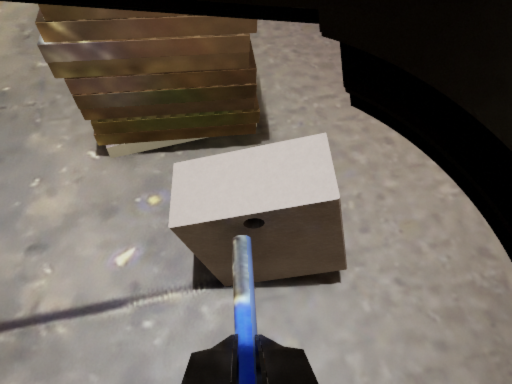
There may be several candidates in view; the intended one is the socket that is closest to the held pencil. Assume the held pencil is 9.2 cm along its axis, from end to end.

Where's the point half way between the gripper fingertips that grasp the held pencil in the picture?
(246, 341)
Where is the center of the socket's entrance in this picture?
(253, 223)
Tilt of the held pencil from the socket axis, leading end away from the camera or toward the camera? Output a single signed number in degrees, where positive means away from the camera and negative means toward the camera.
3
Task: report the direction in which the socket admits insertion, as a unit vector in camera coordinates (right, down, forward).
[-0.06, -0.83, 0.55]
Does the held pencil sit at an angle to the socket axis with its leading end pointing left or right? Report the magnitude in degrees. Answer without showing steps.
1° left
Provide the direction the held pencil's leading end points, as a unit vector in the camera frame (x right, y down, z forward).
[-0.07, -0.80, 0.60]
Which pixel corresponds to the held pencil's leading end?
(241, 239)
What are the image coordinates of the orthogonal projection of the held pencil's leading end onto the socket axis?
(254, 234)
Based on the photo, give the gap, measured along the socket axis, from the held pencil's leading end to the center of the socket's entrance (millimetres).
5.2
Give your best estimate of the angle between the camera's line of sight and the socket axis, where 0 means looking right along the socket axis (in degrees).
61
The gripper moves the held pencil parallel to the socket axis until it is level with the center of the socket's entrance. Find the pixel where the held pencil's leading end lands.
(241, 229)
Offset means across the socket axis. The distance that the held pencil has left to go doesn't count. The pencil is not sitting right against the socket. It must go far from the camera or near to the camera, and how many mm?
Near to the camera, by 4.6 mm.
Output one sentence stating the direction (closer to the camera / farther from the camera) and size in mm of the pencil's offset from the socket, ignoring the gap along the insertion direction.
The pencil is 4.6 mm farther from the camera.
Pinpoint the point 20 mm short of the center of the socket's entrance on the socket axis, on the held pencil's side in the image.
(256, 267)
